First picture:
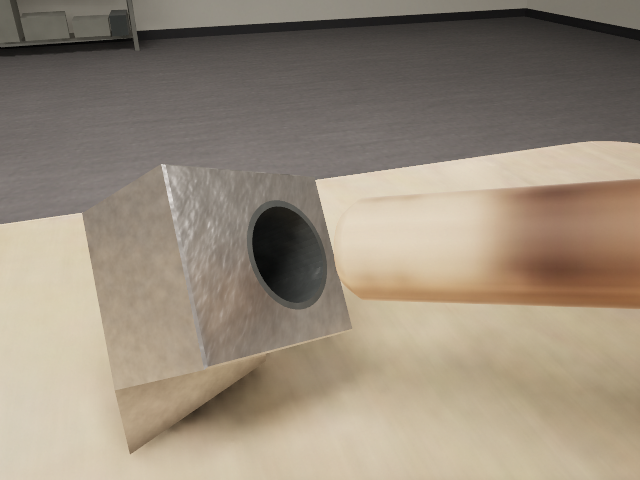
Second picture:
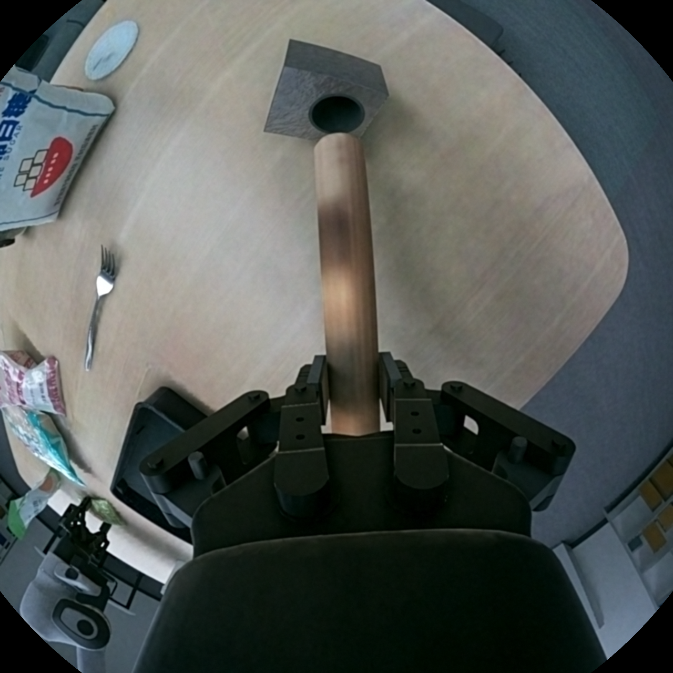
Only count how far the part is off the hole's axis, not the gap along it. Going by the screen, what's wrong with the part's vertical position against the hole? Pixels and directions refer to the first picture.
It's low
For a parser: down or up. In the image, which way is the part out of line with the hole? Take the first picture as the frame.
down
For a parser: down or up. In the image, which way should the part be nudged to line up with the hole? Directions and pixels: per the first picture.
up
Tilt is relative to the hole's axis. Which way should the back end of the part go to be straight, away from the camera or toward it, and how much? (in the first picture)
Toward the camera, 6 degrees.
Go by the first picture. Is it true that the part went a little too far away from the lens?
Yes
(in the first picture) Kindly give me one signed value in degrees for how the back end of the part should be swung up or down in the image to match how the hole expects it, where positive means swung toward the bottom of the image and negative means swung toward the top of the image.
-16°
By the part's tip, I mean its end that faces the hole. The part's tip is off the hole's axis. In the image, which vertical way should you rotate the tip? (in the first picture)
Down
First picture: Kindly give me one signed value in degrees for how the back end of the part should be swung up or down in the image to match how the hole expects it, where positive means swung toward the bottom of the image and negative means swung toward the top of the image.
-16°
